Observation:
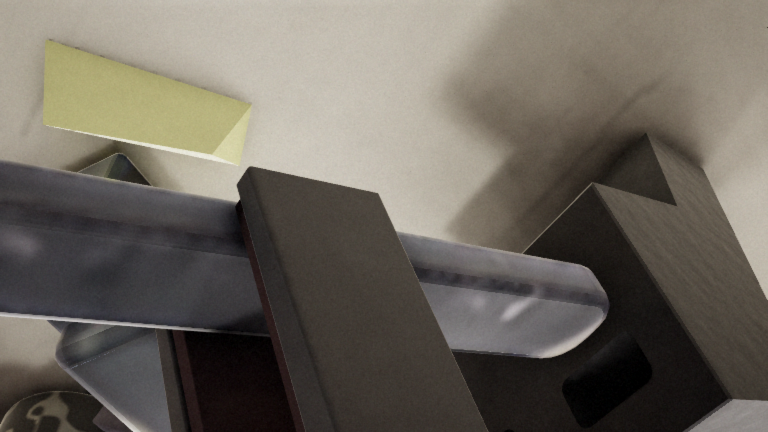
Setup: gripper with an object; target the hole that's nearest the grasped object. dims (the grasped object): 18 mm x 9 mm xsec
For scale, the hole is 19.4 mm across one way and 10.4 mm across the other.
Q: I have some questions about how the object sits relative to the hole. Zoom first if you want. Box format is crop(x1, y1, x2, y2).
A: crop(330, 52, 710, 432)
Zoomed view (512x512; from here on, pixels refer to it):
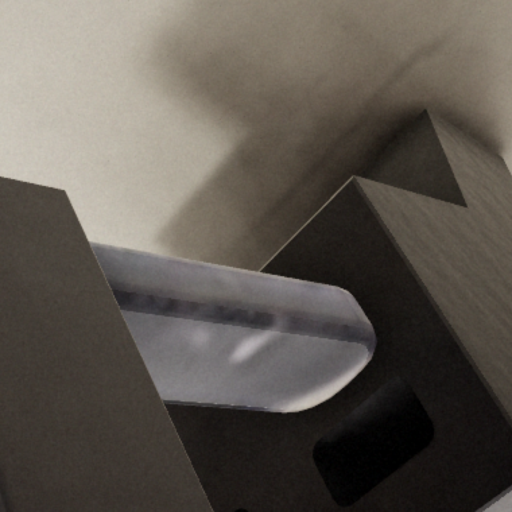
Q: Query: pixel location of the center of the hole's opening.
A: (370, 442)
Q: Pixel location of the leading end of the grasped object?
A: (342, 354)
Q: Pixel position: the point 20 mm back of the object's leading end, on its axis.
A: (239, 341)
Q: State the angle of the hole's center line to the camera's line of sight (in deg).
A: 37
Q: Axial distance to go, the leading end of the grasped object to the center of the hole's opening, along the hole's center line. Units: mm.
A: 6 mm
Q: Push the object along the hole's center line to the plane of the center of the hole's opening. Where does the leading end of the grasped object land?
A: (370, 358)
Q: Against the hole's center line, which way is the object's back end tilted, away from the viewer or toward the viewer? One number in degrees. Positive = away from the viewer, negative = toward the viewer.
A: 1
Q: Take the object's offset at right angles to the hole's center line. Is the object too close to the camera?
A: No.
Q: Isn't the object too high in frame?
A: Yes
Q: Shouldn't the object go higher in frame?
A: No
